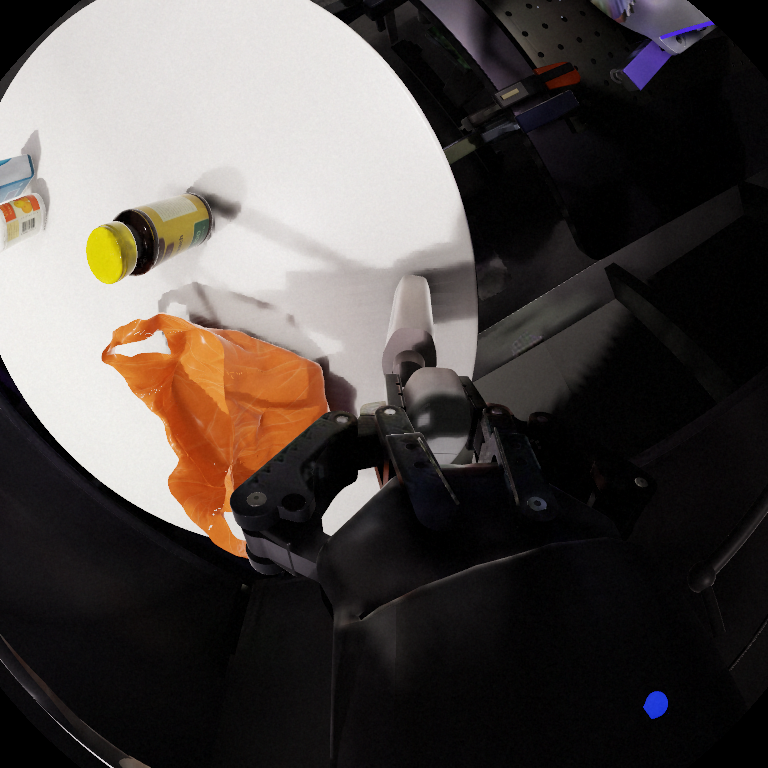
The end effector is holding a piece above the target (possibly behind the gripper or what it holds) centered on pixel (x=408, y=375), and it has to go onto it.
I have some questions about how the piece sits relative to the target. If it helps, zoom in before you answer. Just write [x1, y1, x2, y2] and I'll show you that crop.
[330, 320, 470, 460]
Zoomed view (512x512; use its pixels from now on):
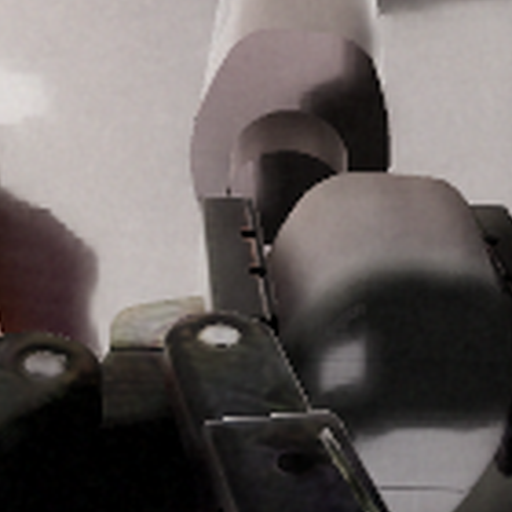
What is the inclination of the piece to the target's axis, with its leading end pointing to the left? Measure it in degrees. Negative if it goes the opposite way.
8
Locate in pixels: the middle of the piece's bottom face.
(363, 319)
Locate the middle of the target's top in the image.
(287, 202)
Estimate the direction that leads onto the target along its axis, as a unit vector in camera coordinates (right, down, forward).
[0.10, -0.59, 0.80]
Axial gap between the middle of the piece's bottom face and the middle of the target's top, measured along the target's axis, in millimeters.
25 mm
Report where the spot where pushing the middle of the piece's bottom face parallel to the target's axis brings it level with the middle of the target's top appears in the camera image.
(362, 208)
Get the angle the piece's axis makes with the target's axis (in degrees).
8°
